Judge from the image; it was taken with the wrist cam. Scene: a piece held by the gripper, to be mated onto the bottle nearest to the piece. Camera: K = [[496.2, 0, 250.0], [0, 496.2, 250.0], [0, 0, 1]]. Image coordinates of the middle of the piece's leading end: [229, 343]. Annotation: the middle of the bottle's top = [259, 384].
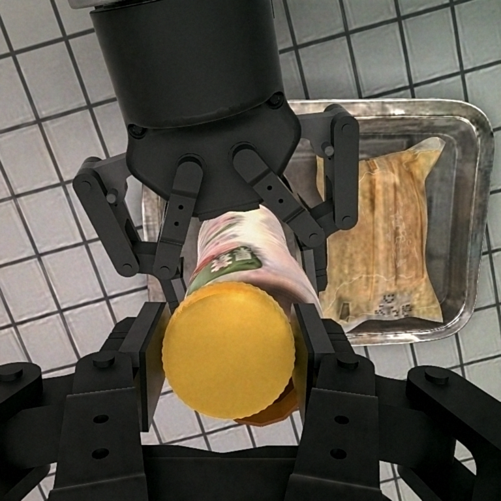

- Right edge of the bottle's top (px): [308, 379]
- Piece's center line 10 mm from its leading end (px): [228, 353]
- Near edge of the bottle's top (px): [256, 339]
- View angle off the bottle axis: 30.1°
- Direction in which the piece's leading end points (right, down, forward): [-0.03, -0.10, 0.99]
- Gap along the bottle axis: 12 mm
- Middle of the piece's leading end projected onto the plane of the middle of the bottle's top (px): [229, 327]
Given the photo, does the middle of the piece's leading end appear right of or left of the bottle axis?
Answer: Left
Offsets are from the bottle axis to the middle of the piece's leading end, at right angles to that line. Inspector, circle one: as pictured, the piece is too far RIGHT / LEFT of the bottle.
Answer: Left
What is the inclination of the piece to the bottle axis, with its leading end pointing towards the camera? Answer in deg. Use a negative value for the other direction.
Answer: -9.2
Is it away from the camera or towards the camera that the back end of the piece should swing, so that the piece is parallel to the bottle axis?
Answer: Away
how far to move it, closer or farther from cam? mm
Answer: farther, 22 mm
